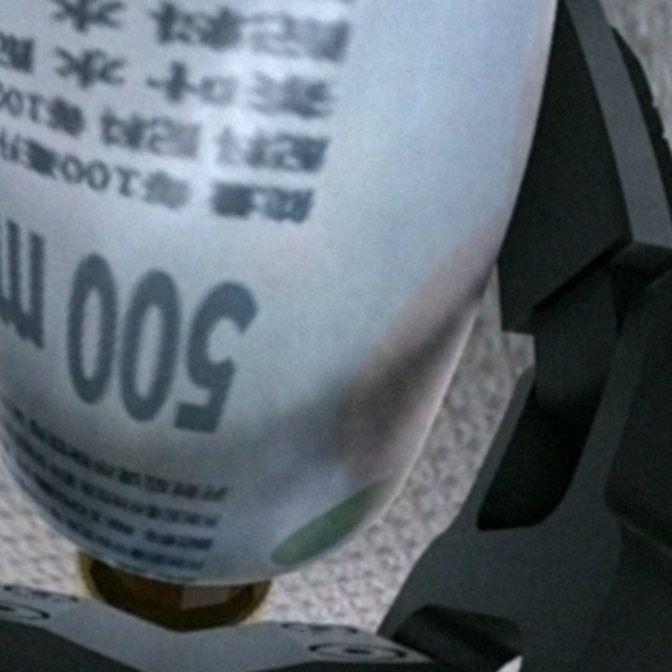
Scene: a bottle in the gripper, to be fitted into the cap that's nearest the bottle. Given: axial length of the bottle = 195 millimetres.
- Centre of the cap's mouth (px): [177, 553]
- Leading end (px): [185, 531]
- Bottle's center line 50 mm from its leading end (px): [212, 334]
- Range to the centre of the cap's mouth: 12.2 cm
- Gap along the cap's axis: 2 mm
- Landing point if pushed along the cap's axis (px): [184, 537]
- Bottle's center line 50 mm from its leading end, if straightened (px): [223, 319]

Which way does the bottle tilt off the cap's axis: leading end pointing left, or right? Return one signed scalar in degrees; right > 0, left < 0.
1.3

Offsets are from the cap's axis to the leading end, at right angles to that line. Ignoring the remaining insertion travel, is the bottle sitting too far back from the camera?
Yes.

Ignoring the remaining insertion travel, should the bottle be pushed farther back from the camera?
No.

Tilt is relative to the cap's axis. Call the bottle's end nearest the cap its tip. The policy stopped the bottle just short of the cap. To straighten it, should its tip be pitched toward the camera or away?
Its tip should be pitched toward the camera.
